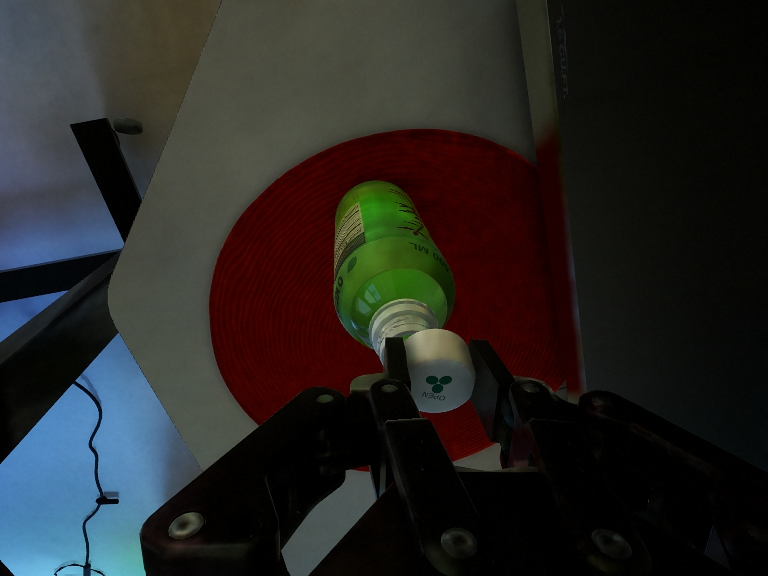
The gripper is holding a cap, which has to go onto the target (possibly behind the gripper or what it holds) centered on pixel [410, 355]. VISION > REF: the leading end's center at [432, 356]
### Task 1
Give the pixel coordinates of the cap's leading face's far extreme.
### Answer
[439, 382]

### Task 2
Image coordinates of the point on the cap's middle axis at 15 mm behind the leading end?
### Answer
[437, 382]

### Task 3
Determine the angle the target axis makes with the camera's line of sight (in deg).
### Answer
36°

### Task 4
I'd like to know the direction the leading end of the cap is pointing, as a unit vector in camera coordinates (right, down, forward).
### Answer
[-0.03, -0.53, 0.85]

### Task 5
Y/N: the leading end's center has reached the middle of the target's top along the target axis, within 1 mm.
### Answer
No

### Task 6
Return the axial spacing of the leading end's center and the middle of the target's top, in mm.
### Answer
5.5 mm

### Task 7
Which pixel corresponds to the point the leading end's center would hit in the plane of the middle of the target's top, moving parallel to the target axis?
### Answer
[429, 348]

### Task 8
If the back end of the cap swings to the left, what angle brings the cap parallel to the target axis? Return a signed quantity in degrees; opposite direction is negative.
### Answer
-5

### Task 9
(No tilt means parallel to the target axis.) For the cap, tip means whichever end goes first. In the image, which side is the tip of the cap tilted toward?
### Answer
Right

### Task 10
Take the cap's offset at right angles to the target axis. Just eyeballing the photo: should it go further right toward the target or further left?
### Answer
It should go further left.

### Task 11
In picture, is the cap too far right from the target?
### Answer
Yes

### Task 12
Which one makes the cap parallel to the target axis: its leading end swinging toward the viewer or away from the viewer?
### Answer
Away

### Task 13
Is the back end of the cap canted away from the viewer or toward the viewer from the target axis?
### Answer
Away

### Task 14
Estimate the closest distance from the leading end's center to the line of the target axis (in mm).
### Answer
8.7 mm
